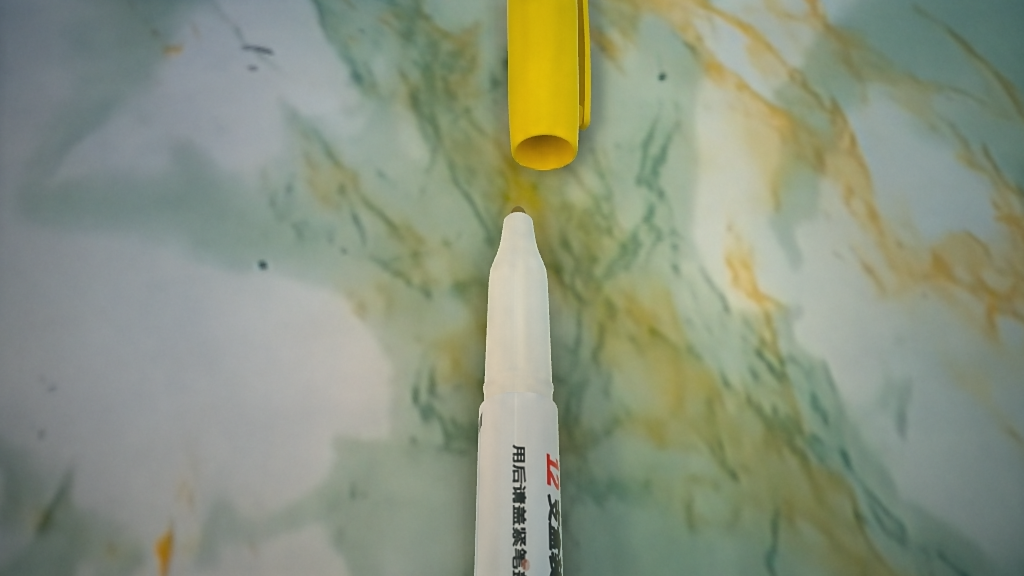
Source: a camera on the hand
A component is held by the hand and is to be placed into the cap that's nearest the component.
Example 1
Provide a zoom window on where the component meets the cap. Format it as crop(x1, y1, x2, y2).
crop(410, 40, 790, 420)
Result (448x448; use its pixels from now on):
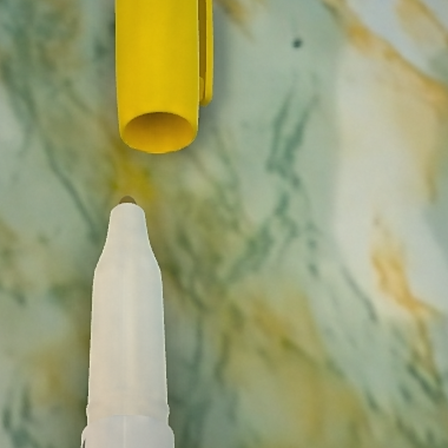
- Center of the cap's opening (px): (158, 132)
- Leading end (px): (127, 196)
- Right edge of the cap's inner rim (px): (193, 132)
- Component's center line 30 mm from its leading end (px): (127, 412)
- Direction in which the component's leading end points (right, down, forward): [0.00, -0.83, 0.55]
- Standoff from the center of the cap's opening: 14 mm
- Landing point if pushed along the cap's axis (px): (127, 102)

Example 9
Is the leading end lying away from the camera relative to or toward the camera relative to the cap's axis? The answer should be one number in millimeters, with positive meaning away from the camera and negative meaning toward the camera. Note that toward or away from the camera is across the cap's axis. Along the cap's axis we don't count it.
-7

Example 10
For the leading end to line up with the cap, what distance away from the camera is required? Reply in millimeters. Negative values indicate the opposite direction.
7

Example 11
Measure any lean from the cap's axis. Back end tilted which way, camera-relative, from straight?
Toward the camera.

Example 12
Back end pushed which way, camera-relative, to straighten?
Away from the camera.

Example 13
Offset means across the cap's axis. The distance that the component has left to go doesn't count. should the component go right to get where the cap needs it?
yes

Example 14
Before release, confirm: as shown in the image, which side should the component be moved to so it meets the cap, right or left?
Right
